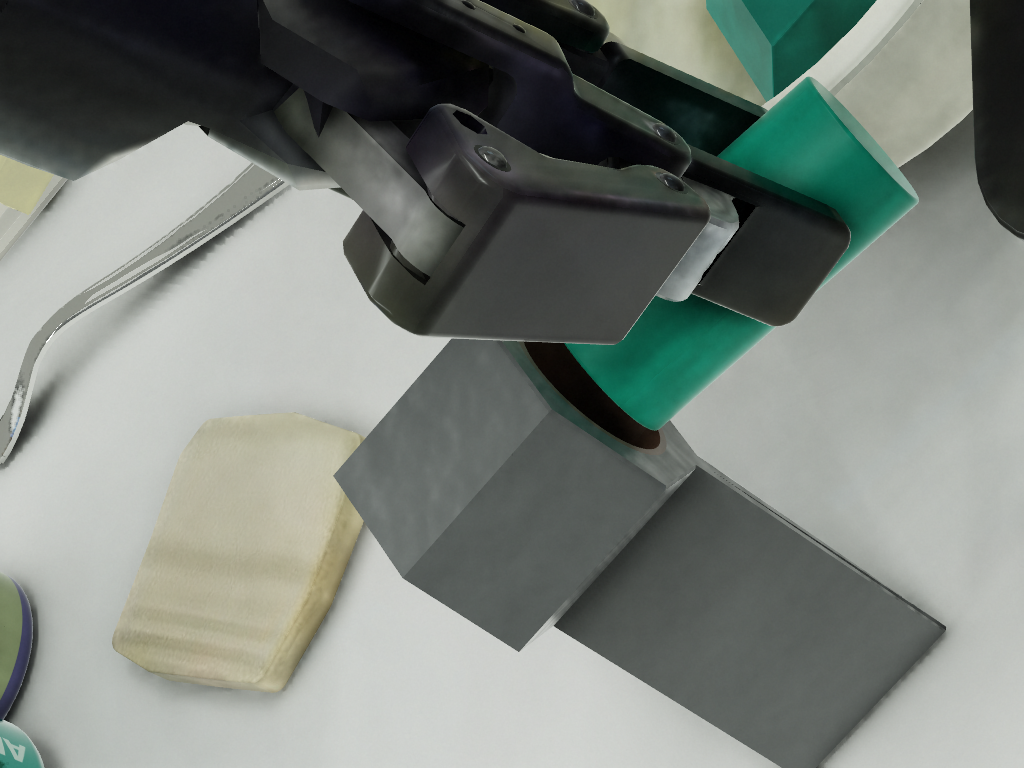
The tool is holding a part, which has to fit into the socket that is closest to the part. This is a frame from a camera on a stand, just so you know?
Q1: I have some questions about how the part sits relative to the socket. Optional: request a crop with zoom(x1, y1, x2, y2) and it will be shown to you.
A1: zoom(390, 40, 930, 580)
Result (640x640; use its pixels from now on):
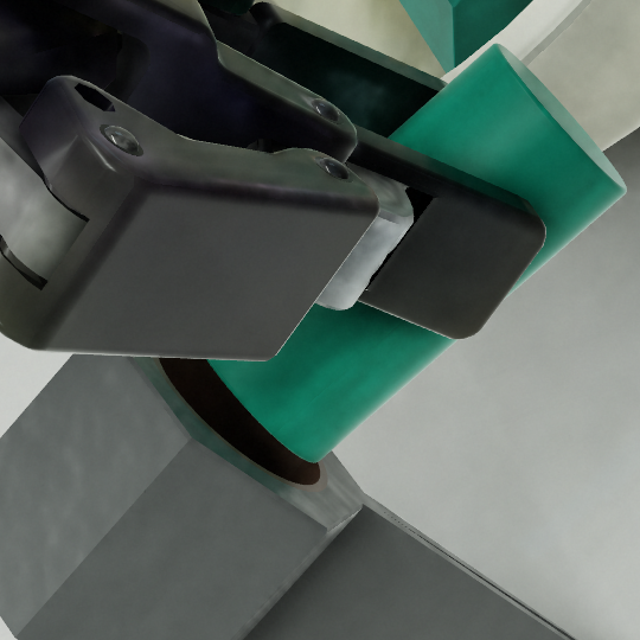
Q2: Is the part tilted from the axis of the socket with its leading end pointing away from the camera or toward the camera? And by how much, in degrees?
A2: Toward, 6°
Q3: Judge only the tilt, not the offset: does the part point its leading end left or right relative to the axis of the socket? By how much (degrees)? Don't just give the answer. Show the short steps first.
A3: Leading end at (251,390)
50 mm back along its center line: (512,160)
If it were straight, that would be at (477,134)
The difference has a component of 43.6 px right
At about 7.08 px/mm, that's 43.6 / 7.08 = 6.2 mm
Its rear end leans asin(6.2 / 50) = 7° that way, so its leading end points left
So: Left, 7°
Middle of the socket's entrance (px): (239,411)
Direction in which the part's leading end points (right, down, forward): [-0.74, 0.65, 0.19]
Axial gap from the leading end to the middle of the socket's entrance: 3.6 mm
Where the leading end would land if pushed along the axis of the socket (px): (235,408)
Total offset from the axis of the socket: 0.7 mm
